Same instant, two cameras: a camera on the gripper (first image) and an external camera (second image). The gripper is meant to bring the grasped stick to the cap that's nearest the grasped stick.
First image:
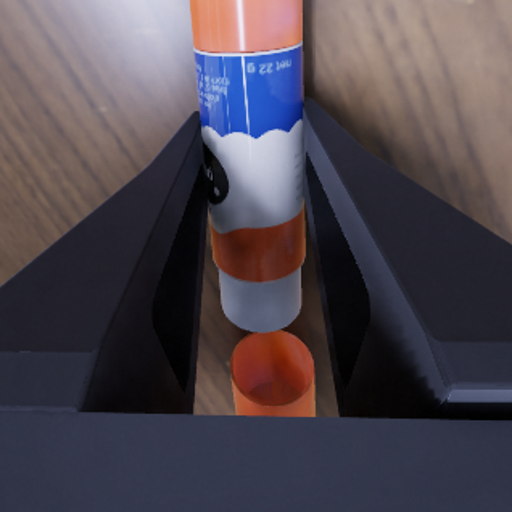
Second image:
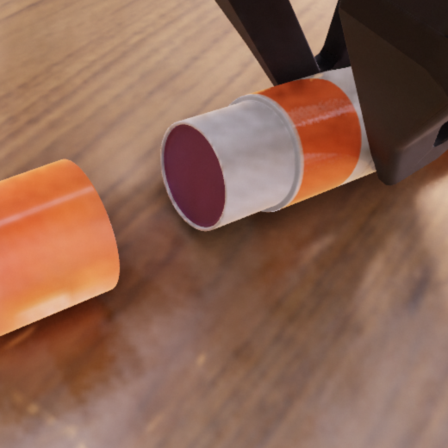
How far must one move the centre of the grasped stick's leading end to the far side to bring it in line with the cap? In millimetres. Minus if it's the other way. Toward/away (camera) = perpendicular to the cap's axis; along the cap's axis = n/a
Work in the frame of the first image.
0.2
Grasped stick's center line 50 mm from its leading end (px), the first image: x=253, y=149
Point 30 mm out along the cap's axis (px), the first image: x=265, y=289
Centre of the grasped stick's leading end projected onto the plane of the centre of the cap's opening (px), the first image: x=266, y=364
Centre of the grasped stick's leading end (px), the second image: x=190, y=177
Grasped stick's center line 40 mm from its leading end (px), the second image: x=328, y=130
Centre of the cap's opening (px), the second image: x=84, y=226
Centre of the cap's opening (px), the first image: x=271, y=363

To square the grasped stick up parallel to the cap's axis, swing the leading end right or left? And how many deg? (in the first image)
Right, 1°

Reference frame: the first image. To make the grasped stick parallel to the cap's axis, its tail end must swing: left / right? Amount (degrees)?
Left, 1°
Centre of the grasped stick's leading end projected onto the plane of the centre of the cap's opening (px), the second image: x=81, y=219

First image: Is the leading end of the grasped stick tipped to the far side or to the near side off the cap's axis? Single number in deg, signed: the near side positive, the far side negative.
1
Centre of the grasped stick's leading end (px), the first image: x=261, y=299
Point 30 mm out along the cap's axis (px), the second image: x=207, y=179
